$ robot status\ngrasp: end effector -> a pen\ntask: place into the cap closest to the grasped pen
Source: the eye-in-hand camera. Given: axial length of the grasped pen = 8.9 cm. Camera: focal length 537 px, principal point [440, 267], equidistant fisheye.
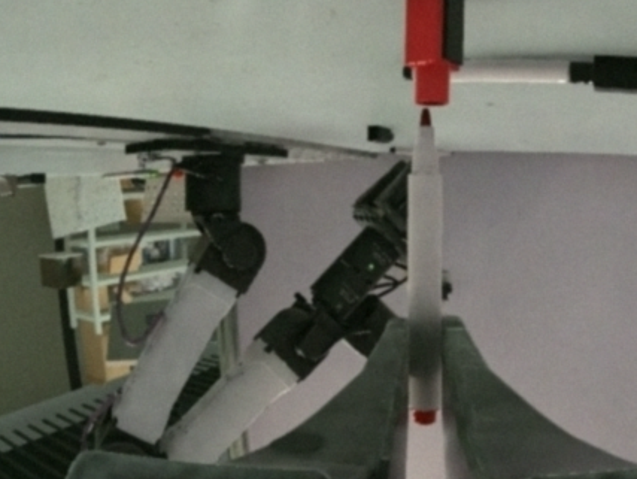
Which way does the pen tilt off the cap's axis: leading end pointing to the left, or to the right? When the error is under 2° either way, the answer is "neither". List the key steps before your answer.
Leading end at [425, 108]
50 mm back along its center line: [425, 290]
If it were straight, that would be at [422, 290]
The difference has a component of 2.7 px to the right
At about 3.62 px/mm, that's 2.7 / 3.62 = 0.7 mm
Its rear end leans asin(0.7 / 50) = 1° that way, so its leading end points to the left
Answer: neither

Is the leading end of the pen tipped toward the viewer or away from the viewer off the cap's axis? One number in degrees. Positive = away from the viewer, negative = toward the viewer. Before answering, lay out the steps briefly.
If it were straight, the pen would be seen about 81° from end-on
It's seen about 81° from end-on
Its rear end leans 81 - 81 = 0°
Answer: 0

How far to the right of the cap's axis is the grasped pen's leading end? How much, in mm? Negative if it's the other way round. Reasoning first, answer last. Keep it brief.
Leading end at [425, 108], cap at [431, 103]
Gap along the axis ≈ 0.8 mm
Pushed straight in, it lands at [425, 105]
Its miss has a component of 6.2 px to the left
Scale that way ≈ 3.72 px/mm
Offset = 6.2 / 3.72 = 1.7 mm
Answer: -1.7

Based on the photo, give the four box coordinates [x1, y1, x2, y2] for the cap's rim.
[418, 101, 445, 105]

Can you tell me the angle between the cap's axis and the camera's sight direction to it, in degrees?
80°

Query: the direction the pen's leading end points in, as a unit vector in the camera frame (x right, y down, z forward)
[0.00, -0.99, -0.13]

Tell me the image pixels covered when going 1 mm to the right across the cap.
3.8
